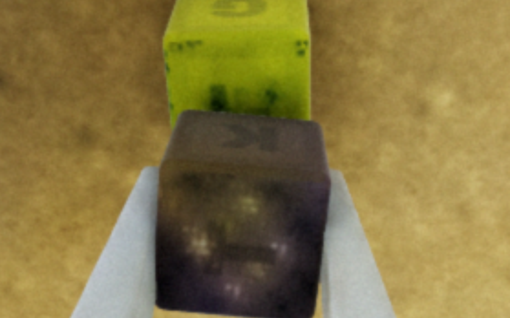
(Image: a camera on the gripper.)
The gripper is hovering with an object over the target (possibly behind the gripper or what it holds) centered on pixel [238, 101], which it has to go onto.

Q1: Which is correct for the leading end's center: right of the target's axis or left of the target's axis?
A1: right
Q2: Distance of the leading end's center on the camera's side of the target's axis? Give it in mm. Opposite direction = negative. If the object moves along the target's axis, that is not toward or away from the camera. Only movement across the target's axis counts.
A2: -19.4
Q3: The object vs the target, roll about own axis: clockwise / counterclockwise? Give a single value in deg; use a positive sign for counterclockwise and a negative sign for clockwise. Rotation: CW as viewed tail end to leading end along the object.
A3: -7
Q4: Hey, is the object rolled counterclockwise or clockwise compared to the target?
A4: clockwise
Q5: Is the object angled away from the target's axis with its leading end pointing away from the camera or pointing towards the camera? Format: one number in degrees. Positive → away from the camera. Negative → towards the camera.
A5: 10
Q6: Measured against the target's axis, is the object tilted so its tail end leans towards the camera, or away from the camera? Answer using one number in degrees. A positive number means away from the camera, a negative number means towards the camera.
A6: -10
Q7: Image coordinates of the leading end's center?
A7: (245, 177)
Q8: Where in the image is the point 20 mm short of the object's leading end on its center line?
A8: (241, 213)
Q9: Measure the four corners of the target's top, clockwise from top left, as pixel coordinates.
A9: (163, 39), (307, 36), (307, 158), (175, 160)
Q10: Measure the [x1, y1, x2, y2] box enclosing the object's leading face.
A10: [172, 106, 321, 245]
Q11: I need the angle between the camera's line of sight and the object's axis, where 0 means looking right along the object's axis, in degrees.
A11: 24
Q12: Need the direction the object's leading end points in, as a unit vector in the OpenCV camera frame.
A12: [0.04, -0.31, 0.95]
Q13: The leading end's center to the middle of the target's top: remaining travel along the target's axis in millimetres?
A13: 5.4 mm
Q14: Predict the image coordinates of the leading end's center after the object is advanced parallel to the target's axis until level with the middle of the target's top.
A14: (246, 166)
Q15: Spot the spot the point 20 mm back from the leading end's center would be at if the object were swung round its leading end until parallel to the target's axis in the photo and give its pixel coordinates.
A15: (241, 226)
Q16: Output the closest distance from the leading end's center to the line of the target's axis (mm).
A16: 19.7
